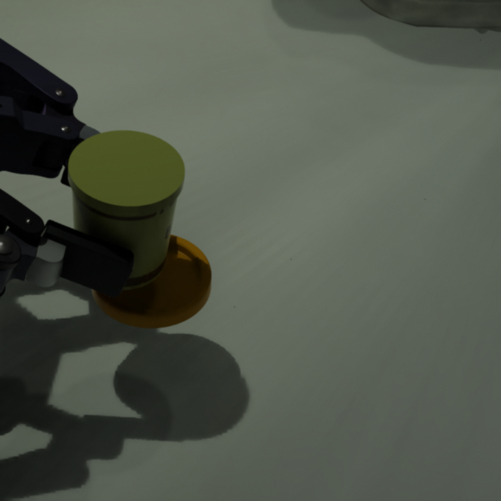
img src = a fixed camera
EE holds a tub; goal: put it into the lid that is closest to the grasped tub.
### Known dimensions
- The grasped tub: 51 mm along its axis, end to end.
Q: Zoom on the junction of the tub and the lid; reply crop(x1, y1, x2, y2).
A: crop(0, 90, 300, 390)
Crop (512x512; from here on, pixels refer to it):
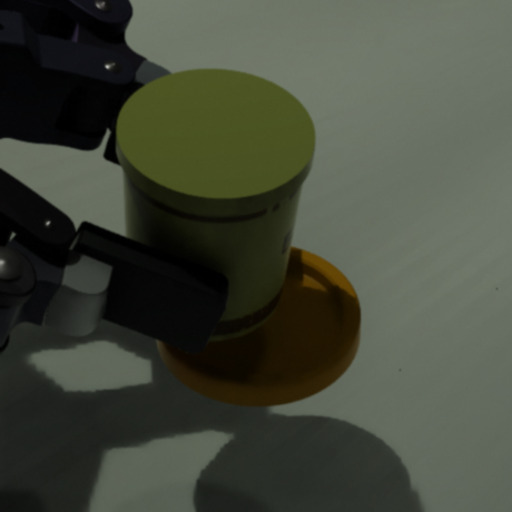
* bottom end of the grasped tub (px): (204, 290)
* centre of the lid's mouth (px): (258, 311)
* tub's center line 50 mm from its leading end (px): (214, 133)
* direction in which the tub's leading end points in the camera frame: [-0.10, 0.73, 0.68]
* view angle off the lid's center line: 45 degrees
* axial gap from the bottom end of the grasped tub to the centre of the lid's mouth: 6.9 mm
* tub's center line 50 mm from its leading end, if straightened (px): (199, 135)
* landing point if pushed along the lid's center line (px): (205, 310)

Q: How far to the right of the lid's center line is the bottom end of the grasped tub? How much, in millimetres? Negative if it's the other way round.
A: -12.9

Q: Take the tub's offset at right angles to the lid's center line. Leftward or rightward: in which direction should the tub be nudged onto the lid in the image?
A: Rightward

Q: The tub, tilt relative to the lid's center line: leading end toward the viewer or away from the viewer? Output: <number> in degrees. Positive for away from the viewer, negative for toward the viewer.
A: -1

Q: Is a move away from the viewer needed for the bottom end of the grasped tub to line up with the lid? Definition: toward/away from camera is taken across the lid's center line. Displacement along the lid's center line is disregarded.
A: no

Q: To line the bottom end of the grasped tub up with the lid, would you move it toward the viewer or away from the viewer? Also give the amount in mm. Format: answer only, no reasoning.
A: toward, 0.9 mm
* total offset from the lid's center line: 12.9 mm
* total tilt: 4 degrees
